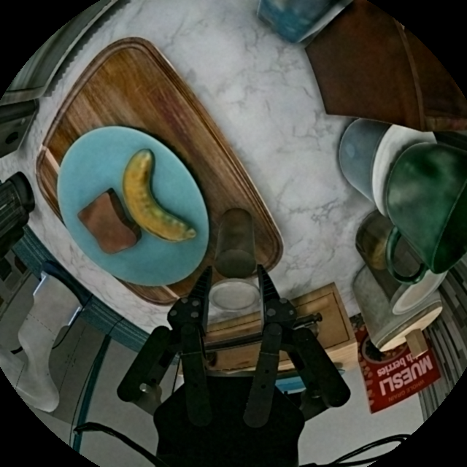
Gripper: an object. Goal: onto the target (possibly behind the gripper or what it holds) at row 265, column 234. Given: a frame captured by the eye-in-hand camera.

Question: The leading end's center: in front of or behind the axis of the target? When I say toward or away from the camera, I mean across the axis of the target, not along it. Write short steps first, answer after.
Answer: Leading end at (234, 294), target at (234, 265)
Gap along the axis ≈ 29.2 mm
Pushed straight on, it lands at (235, 269)
Its miss has a component of 3.4 px away from the viewer
Scale that way ≈ 0.75 px/mm
Offset = 3.4 / 0.75 = 4.5 mm
=> behind
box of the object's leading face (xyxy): [209, 277, 259, 307]
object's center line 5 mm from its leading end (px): (234, 299)
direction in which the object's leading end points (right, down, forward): [0.01, -0.58, 0.82]
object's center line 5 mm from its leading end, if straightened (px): (234, 299)
